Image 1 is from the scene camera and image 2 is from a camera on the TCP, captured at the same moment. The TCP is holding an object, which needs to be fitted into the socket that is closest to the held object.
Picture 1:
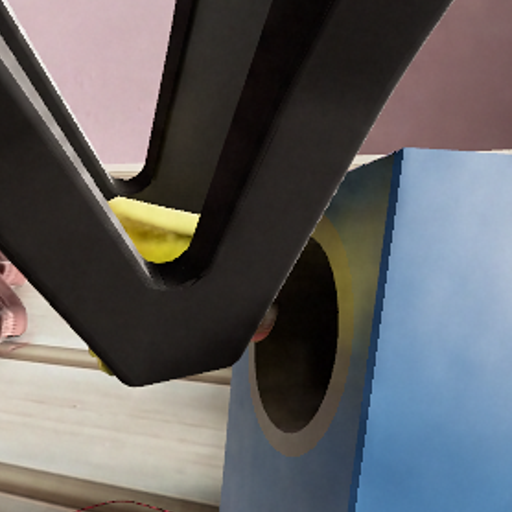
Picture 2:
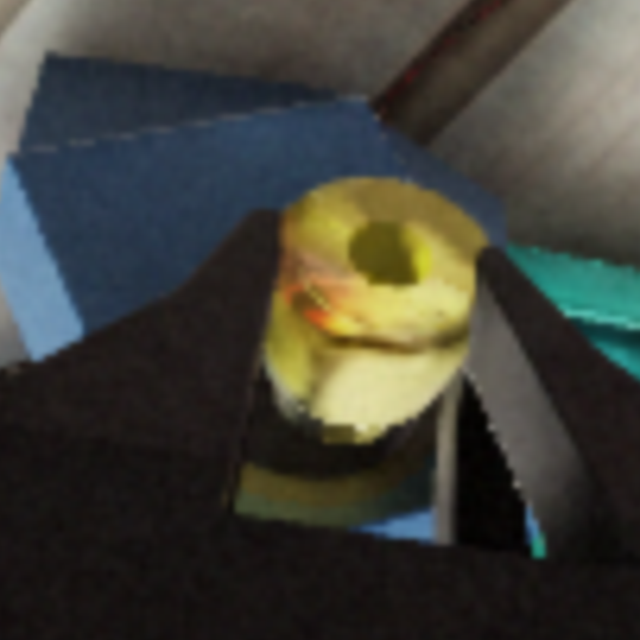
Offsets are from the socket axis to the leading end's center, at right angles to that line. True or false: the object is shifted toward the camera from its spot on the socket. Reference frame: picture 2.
True
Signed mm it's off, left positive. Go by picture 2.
-4.4 mm
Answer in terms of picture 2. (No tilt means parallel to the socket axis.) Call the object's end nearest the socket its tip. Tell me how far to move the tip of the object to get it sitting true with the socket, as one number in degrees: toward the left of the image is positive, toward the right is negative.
1.6°
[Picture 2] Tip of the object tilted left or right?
Right
